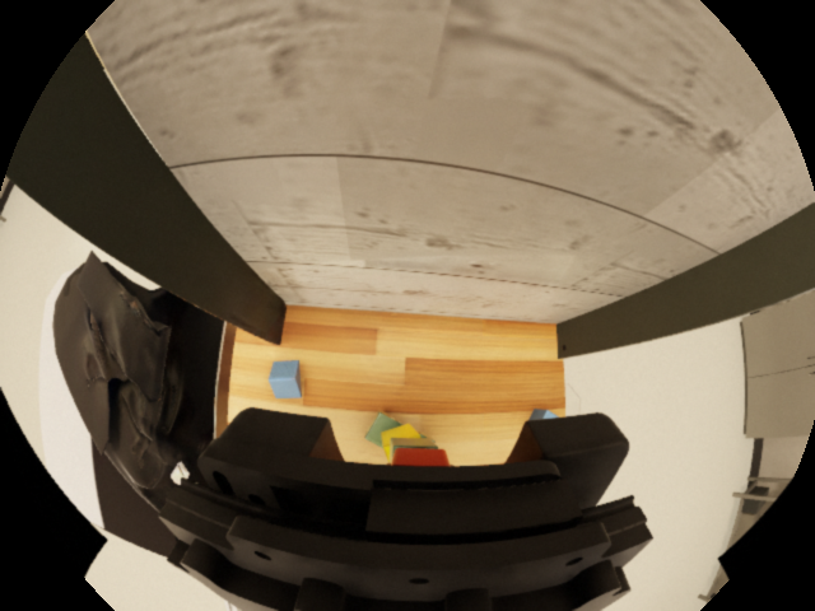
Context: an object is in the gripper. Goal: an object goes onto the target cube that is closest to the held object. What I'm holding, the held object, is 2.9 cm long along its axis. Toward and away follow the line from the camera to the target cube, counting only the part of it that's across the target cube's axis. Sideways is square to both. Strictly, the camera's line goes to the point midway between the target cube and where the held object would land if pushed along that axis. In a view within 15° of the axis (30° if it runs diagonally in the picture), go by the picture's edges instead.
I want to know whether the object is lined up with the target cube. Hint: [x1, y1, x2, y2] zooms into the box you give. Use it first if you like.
[360, 400, 490, 530]
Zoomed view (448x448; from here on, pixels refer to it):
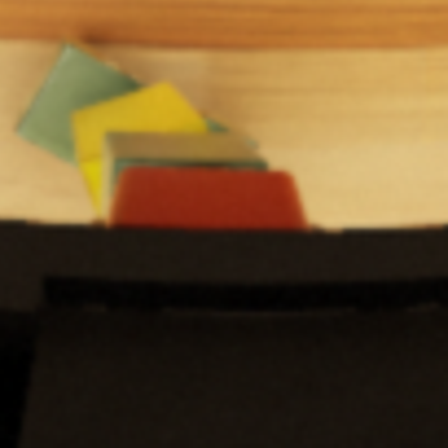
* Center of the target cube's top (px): [188, 234]
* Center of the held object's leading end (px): [204, 246]
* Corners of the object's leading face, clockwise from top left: [118, 163], [297, 168], [286, 322], [113, 317]
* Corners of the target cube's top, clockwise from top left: [112, 158], [271, 160], [262, 303], [105, 304]
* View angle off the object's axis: 22 degrees
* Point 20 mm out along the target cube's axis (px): [205, 267]
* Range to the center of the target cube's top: 19.4 cm
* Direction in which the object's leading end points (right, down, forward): [0.04, 0.18, 0.98]
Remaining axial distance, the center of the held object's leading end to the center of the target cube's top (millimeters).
Unclear at this size: about 13 to 34 mm. A closer look would settle it.
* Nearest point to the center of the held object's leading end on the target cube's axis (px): [203, 263]
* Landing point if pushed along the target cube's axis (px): [188, 218]
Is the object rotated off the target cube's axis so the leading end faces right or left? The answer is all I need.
Right
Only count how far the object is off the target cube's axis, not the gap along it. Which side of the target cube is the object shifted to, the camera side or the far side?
The camera side, 3 mm.
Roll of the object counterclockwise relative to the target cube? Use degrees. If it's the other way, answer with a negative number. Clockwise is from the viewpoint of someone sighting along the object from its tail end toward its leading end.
1
